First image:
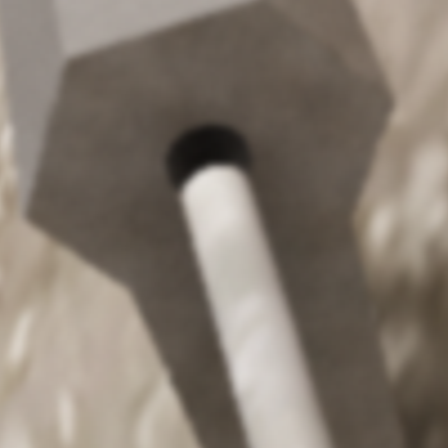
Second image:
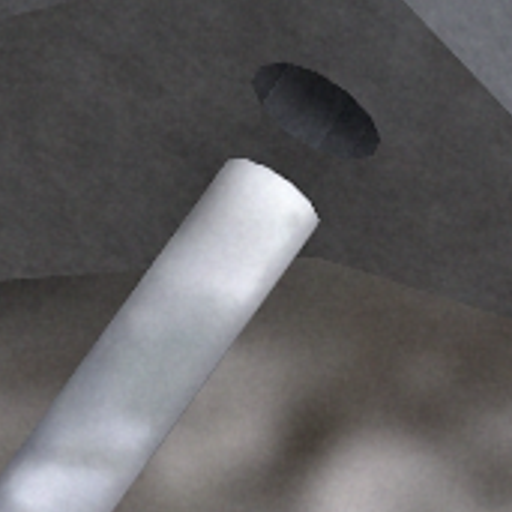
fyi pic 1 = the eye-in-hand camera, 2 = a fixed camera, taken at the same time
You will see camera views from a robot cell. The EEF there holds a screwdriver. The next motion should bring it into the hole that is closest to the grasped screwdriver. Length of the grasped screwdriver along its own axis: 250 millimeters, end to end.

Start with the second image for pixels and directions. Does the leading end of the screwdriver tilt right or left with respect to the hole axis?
Right
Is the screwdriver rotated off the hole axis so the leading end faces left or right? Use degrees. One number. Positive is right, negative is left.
1.9
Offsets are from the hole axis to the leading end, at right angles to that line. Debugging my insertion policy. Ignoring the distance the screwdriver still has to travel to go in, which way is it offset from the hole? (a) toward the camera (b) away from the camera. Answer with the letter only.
a
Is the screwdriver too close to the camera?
Yes.
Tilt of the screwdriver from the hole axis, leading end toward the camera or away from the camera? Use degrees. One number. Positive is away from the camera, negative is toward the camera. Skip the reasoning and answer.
-5.7
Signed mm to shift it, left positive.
0.8 mm
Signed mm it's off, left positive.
-0.8 mm
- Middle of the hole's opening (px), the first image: [208, 161]
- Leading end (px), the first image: [216, 192]
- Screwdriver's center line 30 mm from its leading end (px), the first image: [271, 379]
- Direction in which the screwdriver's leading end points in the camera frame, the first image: [-0.18, -0.57, 0.80]
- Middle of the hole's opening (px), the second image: [315, 111]
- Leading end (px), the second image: [272, 194]
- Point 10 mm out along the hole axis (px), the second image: [248, 210]
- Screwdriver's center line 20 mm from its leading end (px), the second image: [121, 400]
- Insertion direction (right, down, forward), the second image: [0.52, -0.75, 0.41]
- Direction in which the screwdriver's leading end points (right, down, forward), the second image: [0.57, -0.76, 0.31]
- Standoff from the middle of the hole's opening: 0.85 cm
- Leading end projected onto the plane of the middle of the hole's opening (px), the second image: [329, 109]
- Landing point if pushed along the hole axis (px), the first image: [205, 151]
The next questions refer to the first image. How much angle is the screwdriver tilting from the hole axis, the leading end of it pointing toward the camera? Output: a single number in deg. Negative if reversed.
5.9
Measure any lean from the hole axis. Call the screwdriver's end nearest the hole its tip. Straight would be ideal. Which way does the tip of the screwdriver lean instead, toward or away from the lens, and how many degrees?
Toward the lens, 5.9°
